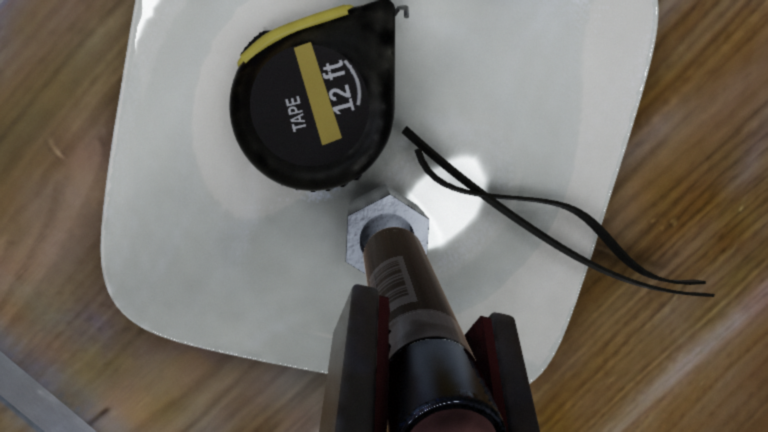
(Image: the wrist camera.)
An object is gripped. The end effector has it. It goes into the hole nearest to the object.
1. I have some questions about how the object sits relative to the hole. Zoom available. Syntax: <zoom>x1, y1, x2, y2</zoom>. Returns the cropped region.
<zoom>250, 130, 530, 410</zoom>
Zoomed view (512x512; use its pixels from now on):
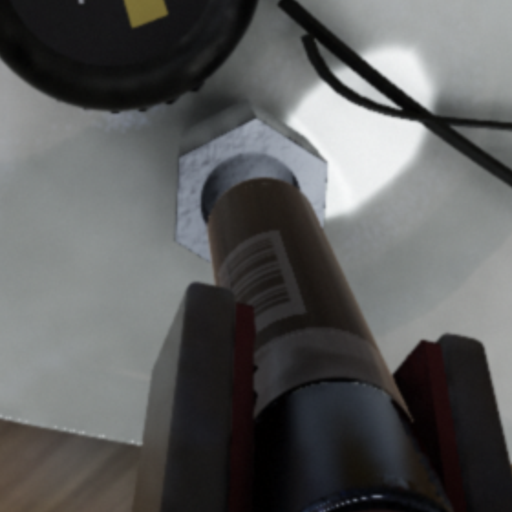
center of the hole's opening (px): [251, 202]
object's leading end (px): [261, 225]
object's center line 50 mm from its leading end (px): [313, 400]
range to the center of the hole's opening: 18.8 cm
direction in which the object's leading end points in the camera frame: [-0.10, -0.33, 0.94]
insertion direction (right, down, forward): [-0.05, -0.16, 0.99]
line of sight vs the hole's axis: 12°

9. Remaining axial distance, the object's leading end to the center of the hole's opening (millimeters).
Can't tell exactly from nearly end-on: probably 22 to 42 mm. A look from the side would help.
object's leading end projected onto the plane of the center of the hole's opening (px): [248, 184]
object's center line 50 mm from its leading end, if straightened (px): [291, 329]

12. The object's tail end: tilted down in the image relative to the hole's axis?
yes

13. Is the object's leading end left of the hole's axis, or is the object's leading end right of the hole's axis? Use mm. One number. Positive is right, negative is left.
-1

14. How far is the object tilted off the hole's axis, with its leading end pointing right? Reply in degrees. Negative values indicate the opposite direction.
-3

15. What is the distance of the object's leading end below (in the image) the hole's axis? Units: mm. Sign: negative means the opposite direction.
-4

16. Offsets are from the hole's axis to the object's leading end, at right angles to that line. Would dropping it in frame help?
Yes
